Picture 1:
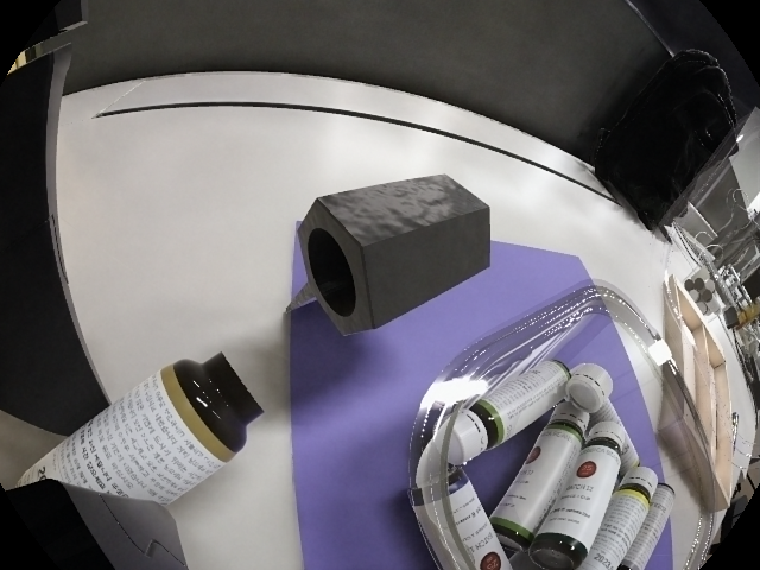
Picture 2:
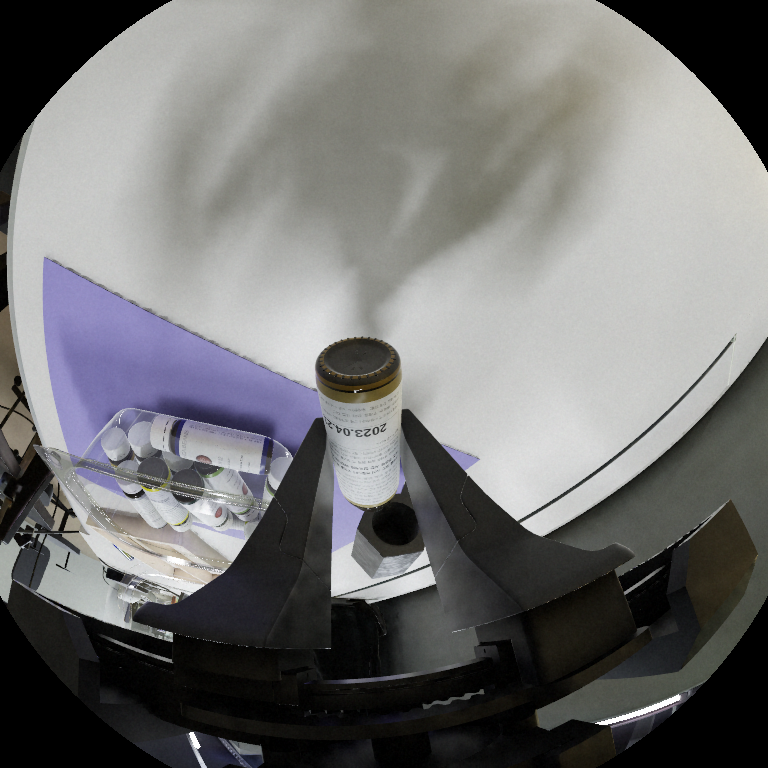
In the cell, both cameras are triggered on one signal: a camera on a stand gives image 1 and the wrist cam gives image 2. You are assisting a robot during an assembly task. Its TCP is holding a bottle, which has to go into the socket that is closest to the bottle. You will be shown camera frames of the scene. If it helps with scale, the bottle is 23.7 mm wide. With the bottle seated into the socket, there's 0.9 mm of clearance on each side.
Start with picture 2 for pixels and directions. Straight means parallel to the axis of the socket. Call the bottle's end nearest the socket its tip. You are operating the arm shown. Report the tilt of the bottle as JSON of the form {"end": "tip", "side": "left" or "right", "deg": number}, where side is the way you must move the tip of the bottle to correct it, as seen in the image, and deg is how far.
{"end": "tip", "side": "left", "deg": 10}

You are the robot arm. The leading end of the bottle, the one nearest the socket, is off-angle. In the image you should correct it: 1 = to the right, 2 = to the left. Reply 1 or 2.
2

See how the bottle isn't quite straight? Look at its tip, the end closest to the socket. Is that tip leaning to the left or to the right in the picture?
Right

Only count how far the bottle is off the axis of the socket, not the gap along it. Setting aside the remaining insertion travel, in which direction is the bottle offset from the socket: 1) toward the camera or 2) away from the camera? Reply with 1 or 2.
1

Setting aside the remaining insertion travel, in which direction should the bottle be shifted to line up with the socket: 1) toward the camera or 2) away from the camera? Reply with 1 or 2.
2

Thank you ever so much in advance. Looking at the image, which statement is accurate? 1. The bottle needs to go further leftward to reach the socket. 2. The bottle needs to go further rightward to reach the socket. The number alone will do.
2

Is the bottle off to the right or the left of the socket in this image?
The left

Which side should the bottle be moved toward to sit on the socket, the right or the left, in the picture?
right
